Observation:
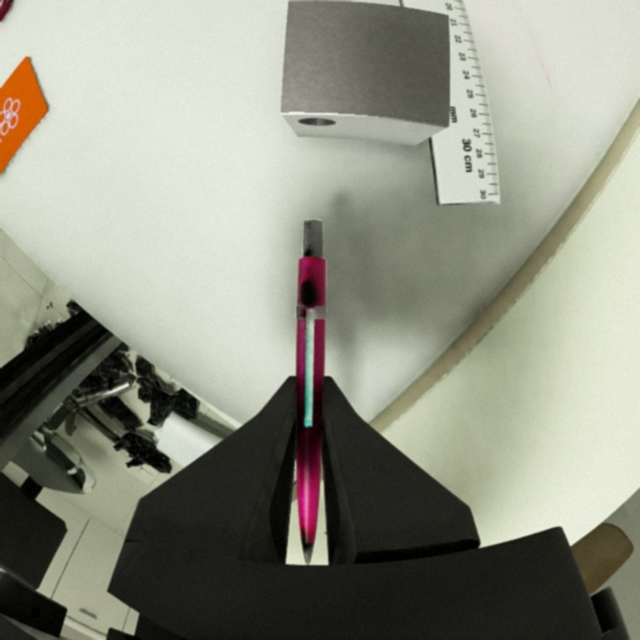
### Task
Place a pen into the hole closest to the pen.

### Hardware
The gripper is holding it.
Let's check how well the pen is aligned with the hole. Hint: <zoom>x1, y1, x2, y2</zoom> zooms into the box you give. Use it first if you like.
<zoom>200, 60, 480, 340</zoom>
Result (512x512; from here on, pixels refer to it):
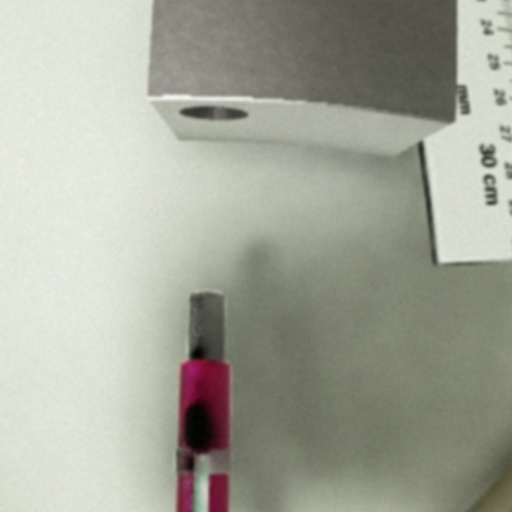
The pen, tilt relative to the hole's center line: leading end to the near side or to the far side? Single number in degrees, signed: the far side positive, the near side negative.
18.1
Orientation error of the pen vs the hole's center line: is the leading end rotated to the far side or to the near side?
Far side
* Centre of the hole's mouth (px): (213, 113)
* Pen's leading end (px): (207, 293)
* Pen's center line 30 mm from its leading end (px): (203, 454)
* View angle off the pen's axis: 76.9°
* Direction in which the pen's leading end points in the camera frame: [0.02, -1.00, -0.07]
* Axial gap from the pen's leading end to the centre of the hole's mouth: 34.7 mm
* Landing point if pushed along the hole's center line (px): (215, 111)
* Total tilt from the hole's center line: 18.1°
